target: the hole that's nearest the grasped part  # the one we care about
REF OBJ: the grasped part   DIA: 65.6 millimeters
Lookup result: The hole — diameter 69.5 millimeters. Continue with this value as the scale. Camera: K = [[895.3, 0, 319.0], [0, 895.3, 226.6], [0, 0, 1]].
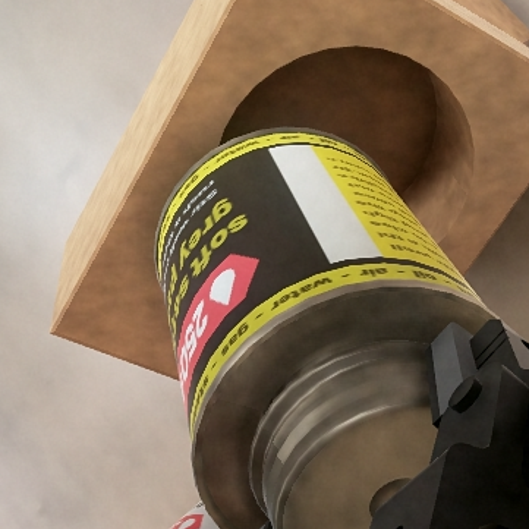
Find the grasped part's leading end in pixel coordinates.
(280, 244)

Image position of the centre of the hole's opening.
(346, 175)

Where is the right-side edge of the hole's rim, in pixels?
(471, 131)

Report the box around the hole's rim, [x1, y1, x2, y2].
[214, 46, 474, 289]

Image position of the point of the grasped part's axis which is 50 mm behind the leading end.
(328, 350)

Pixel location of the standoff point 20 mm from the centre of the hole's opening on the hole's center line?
(362, 209)

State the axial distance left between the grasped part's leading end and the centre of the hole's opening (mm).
6 mm

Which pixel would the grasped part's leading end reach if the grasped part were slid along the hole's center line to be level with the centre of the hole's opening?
(277, 233)

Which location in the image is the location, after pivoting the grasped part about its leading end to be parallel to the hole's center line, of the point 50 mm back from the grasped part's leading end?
(309, 355)

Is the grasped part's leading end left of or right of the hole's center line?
left

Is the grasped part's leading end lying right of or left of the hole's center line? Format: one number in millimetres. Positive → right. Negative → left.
-22

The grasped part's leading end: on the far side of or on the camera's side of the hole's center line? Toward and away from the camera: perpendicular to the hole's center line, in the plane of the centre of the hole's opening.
far side

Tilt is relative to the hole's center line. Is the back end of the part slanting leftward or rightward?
It slants rightward.
